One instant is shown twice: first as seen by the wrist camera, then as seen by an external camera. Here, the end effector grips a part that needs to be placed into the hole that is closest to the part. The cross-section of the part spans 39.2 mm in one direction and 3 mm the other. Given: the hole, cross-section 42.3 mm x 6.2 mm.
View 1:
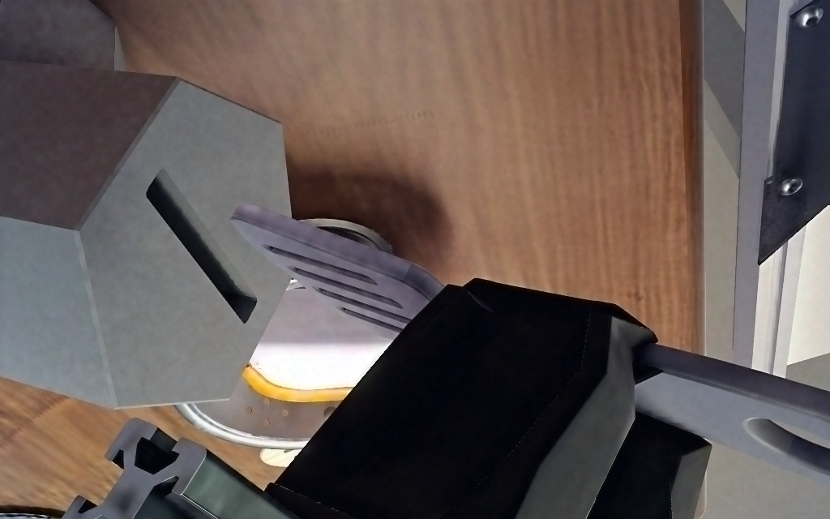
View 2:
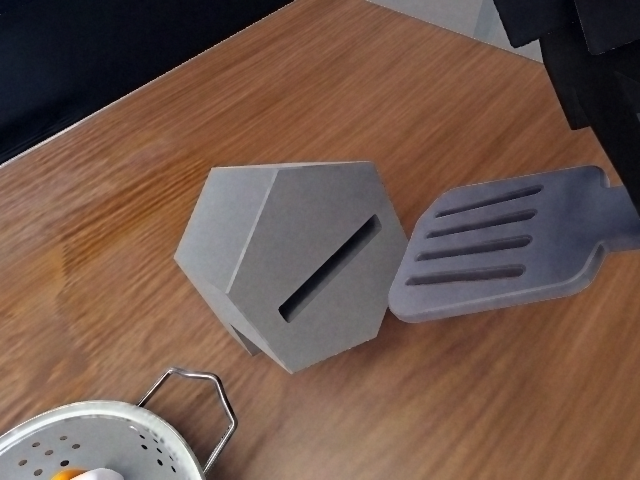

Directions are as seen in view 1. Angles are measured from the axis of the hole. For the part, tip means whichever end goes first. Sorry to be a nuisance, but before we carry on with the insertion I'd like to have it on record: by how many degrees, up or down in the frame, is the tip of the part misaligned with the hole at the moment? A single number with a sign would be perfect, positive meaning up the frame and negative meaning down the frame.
+5.0°

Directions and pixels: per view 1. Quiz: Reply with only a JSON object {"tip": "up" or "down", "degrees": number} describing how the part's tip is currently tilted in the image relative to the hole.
{"tip": "up", "degrees": 5.0}

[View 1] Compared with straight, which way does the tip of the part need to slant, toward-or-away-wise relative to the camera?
Toward the camera

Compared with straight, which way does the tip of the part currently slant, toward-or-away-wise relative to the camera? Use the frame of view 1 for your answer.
Away from the camera

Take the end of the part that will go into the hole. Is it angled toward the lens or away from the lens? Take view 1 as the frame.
Away from the lens

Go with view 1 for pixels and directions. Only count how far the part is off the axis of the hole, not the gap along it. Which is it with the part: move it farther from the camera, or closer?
Move it farther from the camera, 8 mm.

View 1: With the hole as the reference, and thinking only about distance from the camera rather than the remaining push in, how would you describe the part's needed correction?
Further from the camera

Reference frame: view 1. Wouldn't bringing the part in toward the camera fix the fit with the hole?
No

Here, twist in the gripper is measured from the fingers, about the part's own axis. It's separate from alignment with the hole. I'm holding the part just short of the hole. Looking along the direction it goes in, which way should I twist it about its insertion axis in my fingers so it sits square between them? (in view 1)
Clockwise

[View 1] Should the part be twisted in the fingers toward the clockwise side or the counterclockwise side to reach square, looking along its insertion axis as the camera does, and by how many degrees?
the clockwise side, 6.2 degrees

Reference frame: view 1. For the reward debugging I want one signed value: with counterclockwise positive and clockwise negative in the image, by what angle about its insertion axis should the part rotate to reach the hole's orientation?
-8.0°

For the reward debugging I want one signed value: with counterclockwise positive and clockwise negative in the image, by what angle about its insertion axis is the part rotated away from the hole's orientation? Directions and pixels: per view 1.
8.0°

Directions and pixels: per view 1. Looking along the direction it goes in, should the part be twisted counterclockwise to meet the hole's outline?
No.
